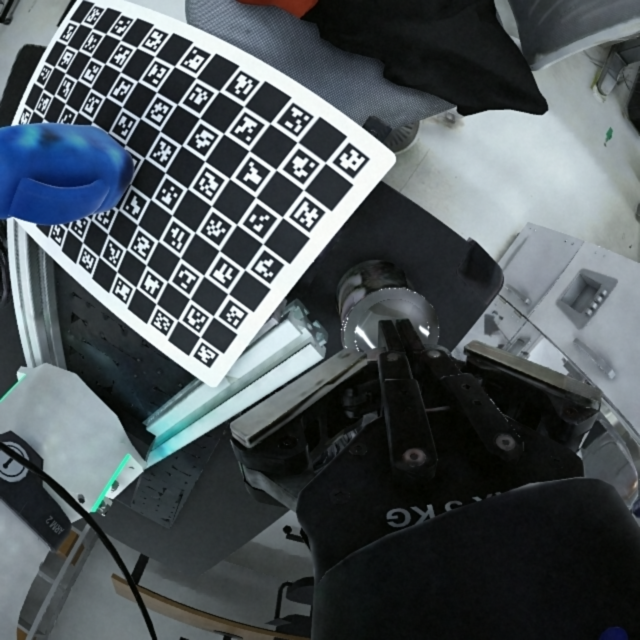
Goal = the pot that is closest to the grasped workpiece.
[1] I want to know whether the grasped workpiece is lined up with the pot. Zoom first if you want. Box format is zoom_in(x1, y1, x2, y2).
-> zoom_in(310, 230, 480, 400)
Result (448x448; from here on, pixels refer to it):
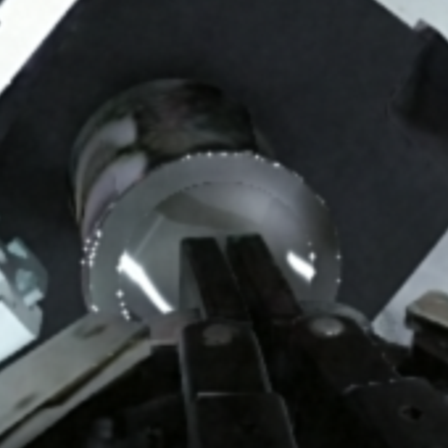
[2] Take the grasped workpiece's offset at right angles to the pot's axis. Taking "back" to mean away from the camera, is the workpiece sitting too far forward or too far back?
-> too far forward
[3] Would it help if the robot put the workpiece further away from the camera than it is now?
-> Yes
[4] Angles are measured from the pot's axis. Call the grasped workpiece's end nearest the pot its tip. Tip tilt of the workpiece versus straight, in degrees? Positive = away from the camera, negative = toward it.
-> +4°
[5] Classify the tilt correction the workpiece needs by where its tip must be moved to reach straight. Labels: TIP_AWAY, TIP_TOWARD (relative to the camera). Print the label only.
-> TIP_TOWARD
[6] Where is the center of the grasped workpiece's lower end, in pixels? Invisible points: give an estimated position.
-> [216, 274]
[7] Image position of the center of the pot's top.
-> [198, 277]
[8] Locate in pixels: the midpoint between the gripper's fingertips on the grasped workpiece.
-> [220, 280]
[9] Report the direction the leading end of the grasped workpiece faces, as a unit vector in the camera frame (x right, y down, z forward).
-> [0.08, -0.34, 0.94]
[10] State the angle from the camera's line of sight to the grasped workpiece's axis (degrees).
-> 24°
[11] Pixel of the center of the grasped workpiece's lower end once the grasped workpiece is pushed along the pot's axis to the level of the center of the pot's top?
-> [208, 248]
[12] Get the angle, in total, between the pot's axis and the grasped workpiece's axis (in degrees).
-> 5°
